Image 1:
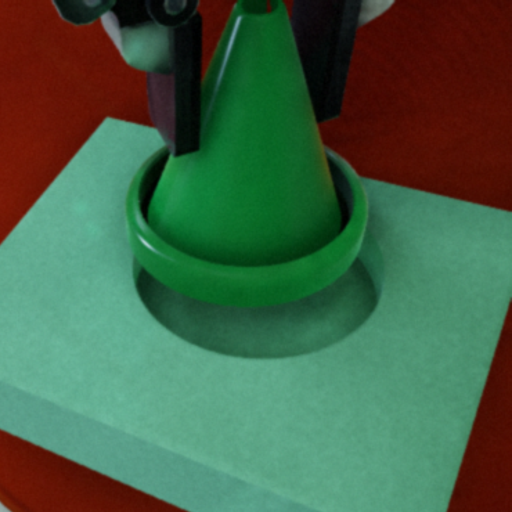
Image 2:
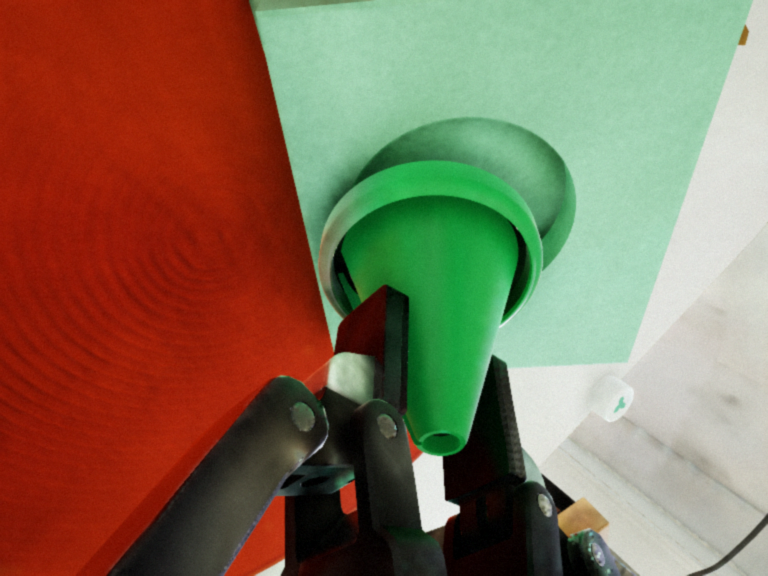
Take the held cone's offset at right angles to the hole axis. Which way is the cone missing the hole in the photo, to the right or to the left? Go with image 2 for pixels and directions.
It's missing it to the left.
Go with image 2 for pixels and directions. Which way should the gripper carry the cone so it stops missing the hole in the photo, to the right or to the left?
It should carry it to the right.
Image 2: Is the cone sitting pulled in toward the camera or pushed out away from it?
Pushed out away from the camera, 7.7 mm.
